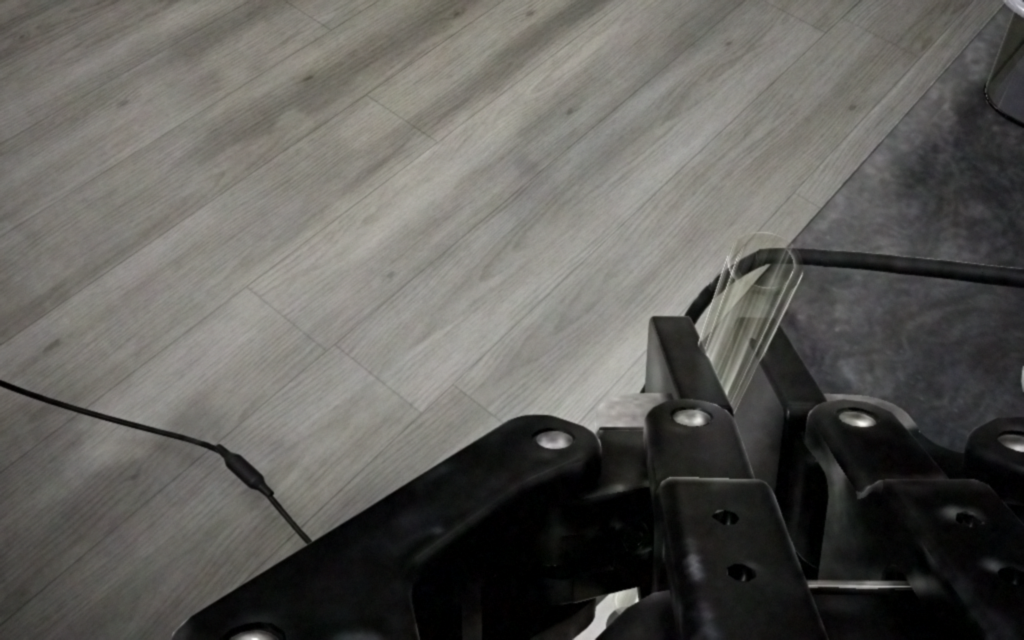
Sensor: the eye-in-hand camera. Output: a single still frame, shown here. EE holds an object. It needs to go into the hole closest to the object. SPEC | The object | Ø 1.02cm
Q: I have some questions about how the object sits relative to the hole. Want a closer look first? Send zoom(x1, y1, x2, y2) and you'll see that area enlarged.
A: zoom(560, 530, 670, 640)
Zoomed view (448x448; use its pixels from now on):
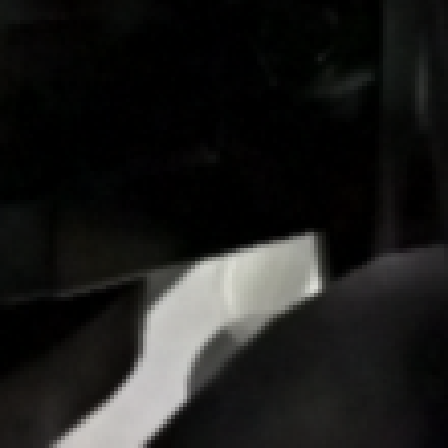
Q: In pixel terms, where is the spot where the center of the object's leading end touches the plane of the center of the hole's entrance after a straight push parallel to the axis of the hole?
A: [285, 308]
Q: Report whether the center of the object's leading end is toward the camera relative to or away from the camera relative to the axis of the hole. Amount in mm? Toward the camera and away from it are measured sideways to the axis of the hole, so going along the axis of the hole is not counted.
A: away, 5.1 mm
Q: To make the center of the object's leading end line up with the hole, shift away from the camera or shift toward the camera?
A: toward
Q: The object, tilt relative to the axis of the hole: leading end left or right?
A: left
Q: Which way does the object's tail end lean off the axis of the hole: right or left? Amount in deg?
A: right, 10°
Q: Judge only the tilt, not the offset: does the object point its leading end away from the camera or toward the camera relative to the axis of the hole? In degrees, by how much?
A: away, 24°
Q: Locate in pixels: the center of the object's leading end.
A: [277, 292]
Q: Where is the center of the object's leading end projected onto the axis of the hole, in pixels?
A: [255, 367]
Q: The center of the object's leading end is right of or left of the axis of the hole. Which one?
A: right
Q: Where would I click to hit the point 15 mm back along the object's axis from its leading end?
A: [294, 249]
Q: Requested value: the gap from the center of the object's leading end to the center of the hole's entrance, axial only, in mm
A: 2.6 mm
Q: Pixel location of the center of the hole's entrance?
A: [263, 383]
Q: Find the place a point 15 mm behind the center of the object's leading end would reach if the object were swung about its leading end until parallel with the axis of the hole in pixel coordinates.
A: [228, 194]
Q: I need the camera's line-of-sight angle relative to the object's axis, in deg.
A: 13°
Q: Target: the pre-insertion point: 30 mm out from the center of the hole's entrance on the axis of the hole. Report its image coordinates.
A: [161, 185]
